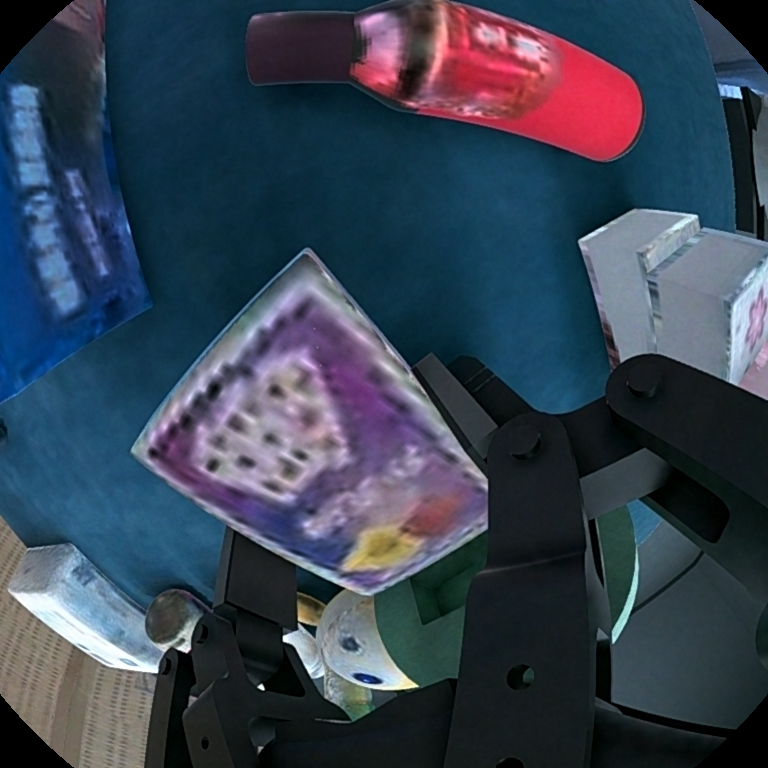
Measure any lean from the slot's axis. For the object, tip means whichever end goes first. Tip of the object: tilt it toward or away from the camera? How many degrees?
Toward, 2°

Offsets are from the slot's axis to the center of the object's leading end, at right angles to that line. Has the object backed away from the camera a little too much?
Yes

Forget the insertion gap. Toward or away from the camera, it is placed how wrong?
Too far away from the camera

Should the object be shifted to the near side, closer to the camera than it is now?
Yes
